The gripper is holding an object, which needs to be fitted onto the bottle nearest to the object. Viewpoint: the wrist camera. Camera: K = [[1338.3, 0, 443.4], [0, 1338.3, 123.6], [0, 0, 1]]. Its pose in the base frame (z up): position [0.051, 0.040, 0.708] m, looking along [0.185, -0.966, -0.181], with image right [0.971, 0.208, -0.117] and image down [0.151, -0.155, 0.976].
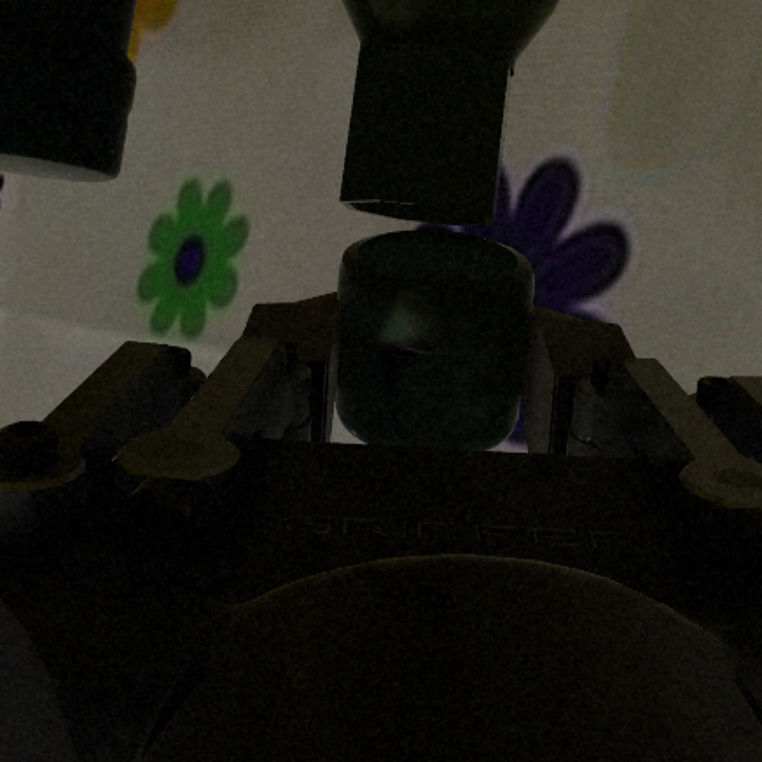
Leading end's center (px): [438, 256]
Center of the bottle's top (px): [418, 213]
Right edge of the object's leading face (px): [534, 263]
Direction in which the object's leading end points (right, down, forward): [0.07, -0.97, -0.25]
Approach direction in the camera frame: [0.12, -0.98, 0.18]
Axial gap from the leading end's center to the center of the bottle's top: 6.6 mm
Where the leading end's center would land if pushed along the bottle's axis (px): [443, 216]
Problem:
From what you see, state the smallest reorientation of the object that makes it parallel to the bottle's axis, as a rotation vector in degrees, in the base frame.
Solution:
[-24, -7, 0]
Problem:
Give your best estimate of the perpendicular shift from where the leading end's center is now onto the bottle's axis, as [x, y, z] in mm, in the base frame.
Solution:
[-3.9, -1.1, 0.0]
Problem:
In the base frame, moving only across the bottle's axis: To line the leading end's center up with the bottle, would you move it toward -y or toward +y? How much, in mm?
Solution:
-y, 1.1 mm
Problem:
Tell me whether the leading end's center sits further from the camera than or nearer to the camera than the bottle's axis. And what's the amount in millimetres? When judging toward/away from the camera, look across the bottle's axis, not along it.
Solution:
Hard to tell from this view: somewhere between 7.0 mm nearer and 4.0 mm further. A closer look or another angle would help.
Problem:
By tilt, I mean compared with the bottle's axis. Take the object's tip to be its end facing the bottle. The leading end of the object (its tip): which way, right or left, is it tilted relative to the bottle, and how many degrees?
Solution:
Left, 3°
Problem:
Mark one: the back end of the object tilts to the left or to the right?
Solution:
right
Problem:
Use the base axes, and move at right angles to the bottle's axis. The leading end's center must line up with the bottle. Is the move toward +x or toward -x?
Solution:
-x
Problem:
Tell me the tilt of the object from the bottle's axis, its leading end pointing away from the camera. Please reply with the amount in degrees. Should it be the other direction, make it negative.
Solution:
-25
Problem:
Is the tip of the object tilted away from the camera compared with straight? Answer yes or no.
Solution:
no
